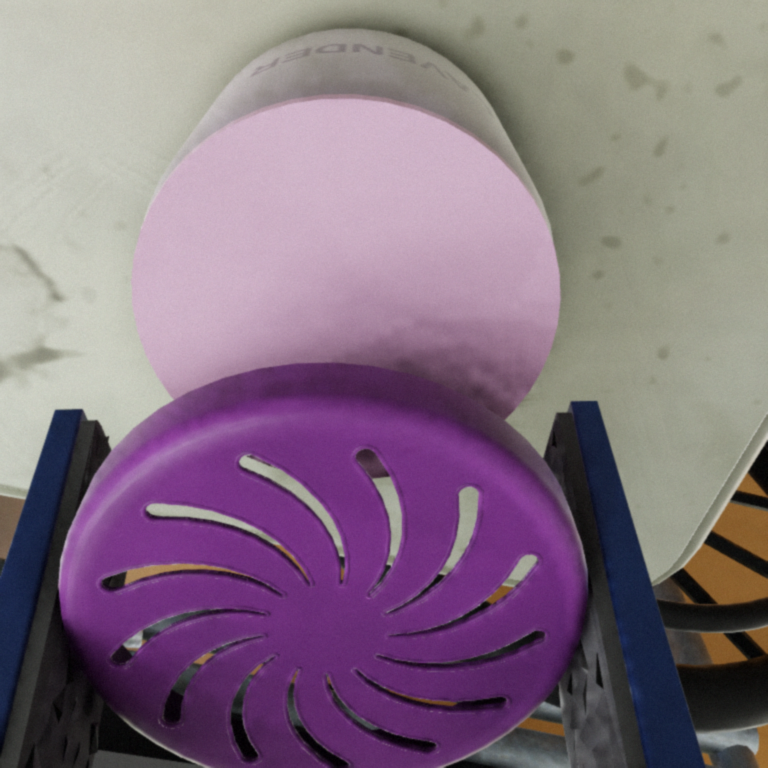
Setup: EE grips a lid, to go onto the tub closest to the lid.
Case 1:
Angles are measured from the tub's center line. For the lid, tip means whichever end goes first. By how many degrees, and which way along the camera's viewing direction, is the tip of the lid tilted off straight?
3.1° away from the camera

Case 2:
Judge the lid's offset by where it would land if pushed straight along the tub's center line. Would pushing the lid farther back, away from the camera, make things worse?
Yes
